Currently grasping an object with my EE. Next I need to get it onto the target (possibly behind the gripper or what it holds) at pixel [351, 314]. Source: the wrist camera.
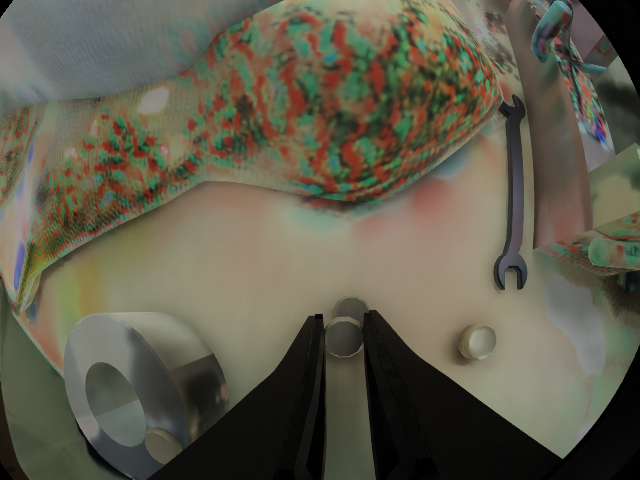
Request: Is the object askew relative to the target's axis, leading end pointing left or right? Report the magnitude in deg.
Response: left, 1 deg
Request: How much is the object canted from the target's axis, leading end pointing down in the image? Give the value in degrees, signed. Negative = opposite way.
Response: -8
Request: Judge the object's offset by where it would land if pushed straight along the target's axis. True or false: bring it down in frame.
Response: False
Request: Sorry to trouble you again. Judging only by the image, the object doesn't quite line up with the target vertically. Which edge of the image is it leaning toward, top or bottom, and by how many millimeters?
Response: Bottom, 7.9 mm
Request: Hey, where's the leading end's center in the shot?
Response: [343, 335]
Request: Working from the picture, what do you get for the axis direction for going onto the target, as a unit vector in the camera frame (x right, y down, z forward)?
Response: [0.07, 0.21, 0.98]
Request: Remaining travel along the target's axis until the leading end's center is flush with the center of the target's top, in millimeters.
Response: Hard to tell from nearly end-on: probably 0 to 12 mm. A side view would help.
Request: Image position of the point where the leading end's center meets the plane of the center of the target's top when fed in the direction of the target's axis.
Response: [343, 333]
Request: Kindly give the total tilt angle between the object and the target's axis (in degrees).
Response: 8 deg
